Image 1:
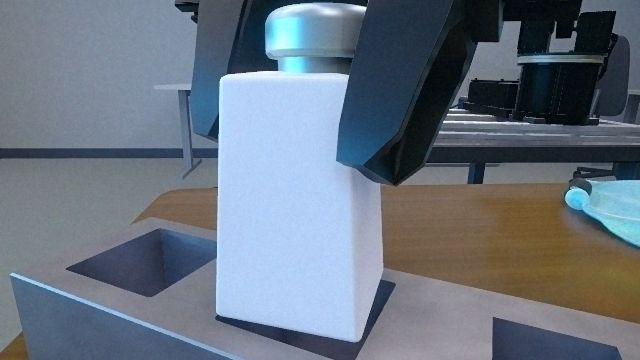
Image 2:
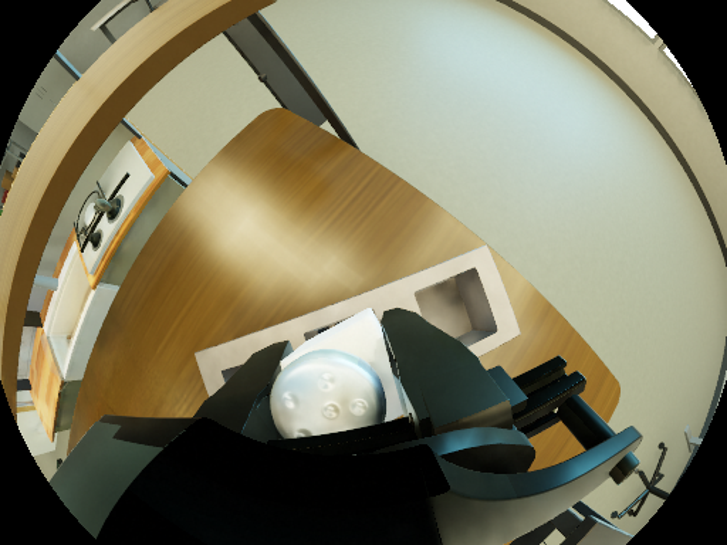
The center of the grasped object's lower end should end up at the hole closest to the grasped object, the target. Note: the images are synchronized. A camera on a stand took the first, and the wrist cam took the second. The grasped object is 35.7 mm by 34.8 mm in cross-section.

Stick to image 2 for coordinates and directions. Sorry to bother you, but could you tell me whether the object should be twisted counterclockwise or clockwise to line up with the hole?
Clockwise

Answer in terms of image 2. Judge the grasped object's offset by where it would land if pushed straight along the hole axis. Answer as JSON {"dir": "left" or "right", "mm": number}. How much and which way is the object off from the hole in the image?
{"dir": "right", "mm": 2}

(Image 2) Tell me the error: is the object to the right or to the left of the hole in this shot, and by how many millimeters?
To the right, 2 millimeters

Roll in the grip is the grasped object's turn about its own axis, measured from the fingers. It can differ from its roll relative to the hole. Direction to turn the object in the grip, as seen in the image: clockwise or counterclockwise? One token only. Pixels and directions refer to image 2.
clockwise
